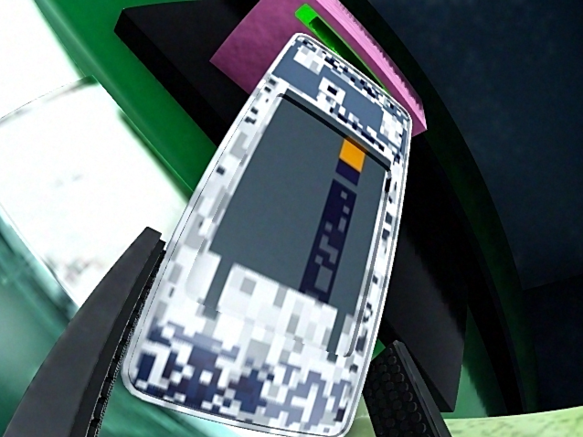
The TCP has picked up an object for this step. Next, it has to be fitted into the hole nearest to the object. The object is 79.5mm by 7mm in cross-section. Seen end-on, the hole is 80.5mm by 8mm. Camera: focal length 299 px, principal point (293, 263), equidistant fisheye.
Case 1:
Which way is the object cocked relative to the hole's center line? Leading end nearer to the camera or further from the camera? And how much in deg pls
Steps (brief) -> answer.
If it were straight, the object would be seen about 19° from end-on
It's seen about 33° from end-on
Its rear end leans 33 - 19 = 14° further from the camera, so its leading end points nearer to the camera
So: nearer, 14°
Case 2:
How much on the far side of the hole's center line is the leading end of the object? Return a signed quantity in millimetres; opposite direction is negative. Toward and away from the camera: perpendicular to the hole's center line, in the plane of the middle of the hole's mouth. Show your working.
Leading end at (357, 75), hole at (358, 68)
Gap along the axis ≈ 20.0 mm
Pushed straight in, it lands at (360, 65)
Its miss has a component of 3.7 px nearer to the camera
Scale that way ≈ 1.5 px/mm
Offset = 3.7 / 1.5 = 2.5 mm
So: -2.5
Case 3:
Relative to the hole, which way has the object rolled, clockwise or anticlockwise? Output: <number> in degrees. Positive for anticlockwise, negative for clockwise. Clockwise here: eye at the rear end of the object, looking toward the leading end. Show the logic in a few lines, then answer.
Across its leading end, its midline runs from (301, 36) to (404, 114)
Matched to the hole, that would run from (307, 29) to (397, 118)
So it's rolled about 10° anticlockwise
So: 10
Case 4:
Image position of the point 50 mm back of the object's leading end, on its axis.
(337, 134)
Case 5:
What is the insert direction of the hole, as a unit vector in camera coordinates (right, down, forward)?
[0.27, -0.80, 0.54]
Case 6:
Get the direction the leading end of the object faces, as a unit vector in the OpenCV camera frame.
[0.30, -0.90, 0.32]
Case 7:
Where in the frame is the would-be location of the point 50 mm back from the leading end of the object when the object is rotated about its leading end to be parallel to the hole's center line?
(344, 113)
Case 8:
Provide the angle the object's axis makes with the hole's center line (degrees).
14°
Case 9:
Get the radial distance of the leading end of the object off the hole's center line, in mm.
2.4 mm
